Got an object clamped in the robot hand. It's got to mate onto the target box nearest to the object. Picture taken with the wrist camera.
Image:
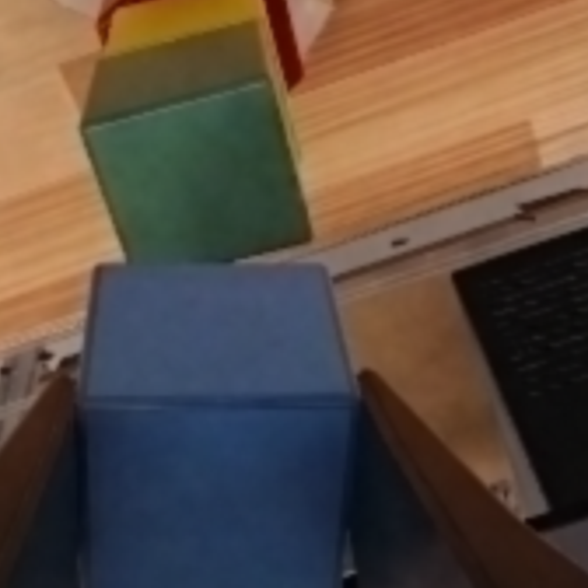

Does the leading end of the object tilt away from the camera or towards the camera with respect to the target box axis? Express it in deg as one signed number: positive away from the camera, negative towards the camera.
-1
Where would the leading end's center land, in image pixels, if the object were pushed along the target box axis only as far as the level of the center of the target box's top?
(206, 242)
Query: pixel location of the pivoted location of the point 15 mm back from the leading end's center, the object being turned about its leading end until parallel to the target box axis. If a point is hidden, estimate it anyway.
(210, 439)
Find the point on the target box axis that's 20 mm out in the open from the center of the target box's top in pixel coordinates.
(199, 251)
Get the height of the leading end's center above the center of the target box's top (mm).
32
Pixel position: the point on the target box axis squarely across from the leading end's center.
(200, 299)
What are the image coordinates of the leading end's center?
(208, 363)
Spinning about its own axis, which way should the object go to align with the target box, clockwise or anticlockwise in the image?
It should go anticlockwise.
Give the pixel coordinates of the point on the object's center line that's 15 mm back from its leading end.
(212, 440)
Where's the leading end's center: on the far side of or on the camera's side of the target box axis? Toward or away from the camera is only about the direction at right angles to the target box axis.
Far side
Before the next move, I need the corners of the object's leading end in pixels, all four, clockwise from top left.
(91, 259), (329, 260), (312, 456), (97, 460)
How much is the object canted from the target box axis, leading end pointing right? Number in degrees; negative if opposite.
-1
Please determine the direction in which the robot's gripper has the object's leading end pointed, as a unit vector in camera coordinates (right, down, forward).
[-0.10, -0.45, 0.89]
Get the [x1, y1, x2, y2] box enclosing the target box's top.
[75, 76, 313, 288]
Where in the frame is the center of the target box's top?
(198, 186)
